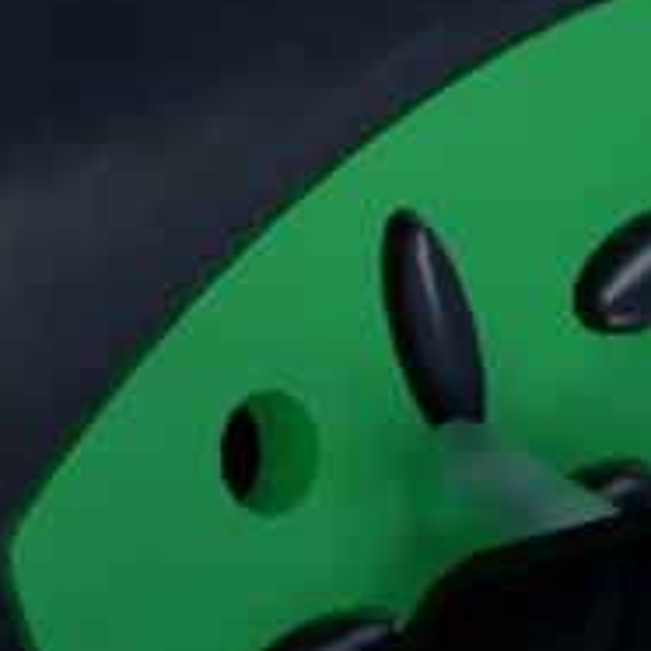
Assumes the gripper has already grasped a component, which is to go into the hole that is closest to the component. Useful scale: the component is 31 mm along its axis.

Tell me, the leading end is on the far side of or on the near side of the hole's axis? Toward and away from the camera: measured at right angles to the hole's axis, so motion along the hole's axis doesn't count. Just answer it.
far side
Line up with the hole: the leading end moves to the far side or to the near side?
near side
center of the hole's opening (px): (270, 454)
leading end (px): (448, 471)
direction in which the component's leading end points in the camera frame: [-0.53, -0.42, 0.74]
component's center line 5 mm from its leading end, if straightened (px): (548, 474)
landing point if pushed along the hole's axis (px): (398, 470)
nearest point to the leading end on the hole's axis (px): (319, 455)
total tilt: 21°
